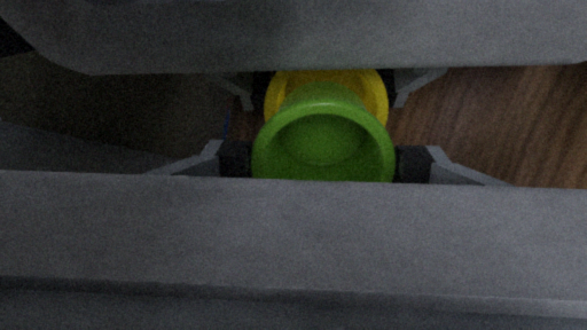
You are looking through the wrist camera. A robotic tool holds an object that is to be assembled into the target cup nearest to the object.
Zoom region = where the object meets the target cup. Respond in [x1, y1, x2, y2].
[260, 30, 440, 210]
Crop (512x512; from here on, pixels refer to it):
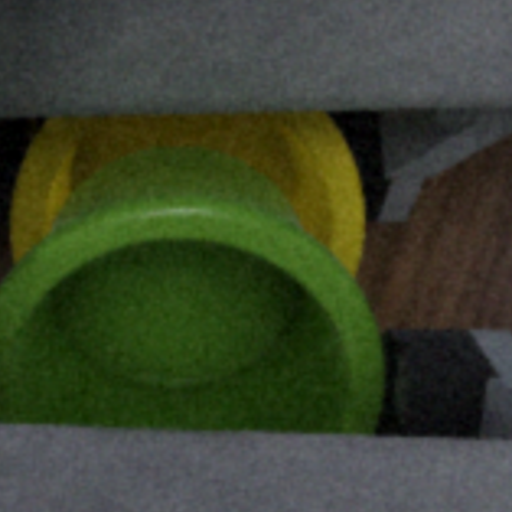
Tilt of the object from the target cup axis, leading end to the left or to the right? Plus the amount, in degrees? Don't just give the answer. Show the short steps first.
Leading end at (175, 271)
30 mm back along its center line: (176, 368)
If it were straight, that would be at (179, 346)
The difference has a component of 5.0 px to the left
At about 7.88 px/mm, that's 5.0 / 7.88 = 0.6 mm
Its tail end leans asin(0.6 / 30) = 1° that way, so its leading end points to the right
Answer: right, 1 degree
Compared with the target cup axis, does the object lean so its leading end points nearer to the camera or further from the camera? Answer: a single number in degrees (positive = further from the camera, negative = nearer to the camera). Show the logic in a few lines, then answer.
If it were straight, the object would be seen about 18° from end-on
It's seen about 24° from end-on
Its tail end leans 24 - 18 = 6° further from the camera, so its leading end points nearer to the camera
Answer: -6
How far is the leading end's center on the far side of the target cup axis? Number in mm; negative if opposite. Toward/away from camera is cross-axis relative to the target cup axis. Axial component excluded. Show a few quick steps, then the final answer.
Leading end at (175, 271), target cup at (186, 237)
Gap along the axis ≈ 6.4 mm
Pushed straight in, it lands at (174, 258)
Its miss has a component of 20.5 px further from the camera
Scale that way ≈ 6.2 px/mm
Offset = 20.5 / 6.2 = 3.3 mm
Answer: +3.3
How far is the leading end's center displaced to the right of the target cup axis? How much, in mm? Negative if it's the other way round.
-2.0
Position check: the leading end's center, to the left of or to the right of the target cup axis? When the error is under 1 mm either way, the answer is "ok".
left
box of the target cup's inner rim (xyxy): [42, 90, 331, 368]
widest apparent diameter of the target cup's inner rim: 290 px
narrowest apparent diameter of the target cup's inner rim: 275 px
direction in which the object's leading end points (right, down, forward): [0.06, -0.50, 0.86]
